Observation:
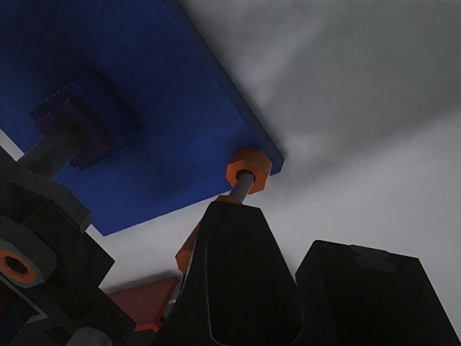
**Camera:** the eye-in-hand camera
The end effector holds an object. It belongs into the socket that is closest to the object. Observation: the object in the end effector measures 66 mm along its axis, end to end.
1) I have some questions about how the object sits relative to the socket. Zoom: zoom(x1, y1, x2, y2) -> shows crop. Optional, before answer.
zoom(200, 120, 300, 220)
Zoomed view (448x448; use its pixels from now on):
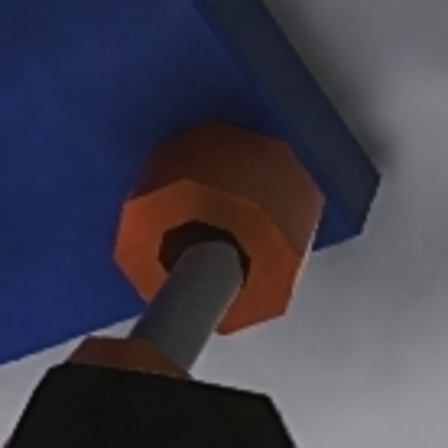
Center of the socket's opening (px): (204,259)
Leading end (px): (222,253)
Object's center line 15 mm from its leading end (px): (176,326)
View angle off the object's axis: 35°
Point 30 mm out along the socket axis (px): (118,444)
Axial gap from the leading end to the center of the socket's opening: 3 mm
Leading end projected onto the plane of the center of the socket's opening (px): (229,238)
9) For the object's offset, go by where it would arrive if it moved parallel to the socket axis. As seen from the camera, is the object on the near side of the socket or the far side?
near
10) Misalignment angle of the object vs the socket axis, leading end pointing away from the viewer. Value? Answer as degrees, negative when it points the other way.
+6
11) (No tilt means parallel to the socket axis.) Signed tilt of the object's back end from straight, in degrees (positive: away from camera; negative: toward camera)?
-6°
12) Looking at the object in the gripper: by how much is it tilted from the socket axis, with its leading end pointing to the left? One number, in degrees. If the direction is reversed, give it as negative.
-5
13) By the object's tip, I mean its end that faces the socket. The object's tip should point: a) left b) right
a
